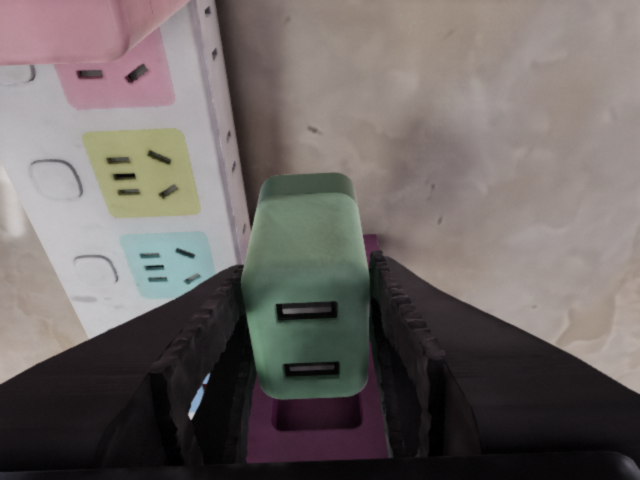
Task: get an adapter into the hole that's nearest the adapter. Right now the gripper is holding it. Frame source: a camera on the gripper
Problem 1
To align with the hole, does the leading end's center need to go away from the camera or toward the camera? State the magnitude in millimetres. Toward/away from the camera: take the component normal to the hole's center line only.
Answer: Away, 10.3 mm
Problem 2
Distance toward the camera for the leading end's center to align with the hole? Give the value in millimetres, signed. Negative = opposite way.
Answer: -10.3
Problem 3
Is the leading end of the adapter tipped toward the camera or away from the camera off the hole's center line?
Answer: Toward
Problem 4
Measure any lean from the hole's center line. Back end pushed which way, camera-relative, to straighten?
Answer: Toward the camera.
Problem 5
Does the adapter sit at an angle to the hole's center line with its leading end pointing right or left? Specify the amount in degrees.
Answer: 0°
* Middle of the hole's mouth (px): (316, 366)
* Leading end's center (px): (314, 336)
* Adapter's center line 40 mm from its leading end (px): (305, 216)
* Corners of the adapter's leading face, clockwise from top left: (279, 289), (349, 286), (360, 400), (268, 404)
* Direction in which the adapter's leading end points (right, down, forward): [0.05, 0.84, 0.54]
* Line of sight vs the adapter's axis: 45°
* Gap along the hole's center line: 26.3 mm
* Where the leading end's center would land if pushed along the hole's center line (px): (318, 392)
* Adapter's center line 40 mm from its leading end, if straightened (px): (305, 221)
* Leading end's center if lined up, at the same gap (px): (312, 311)
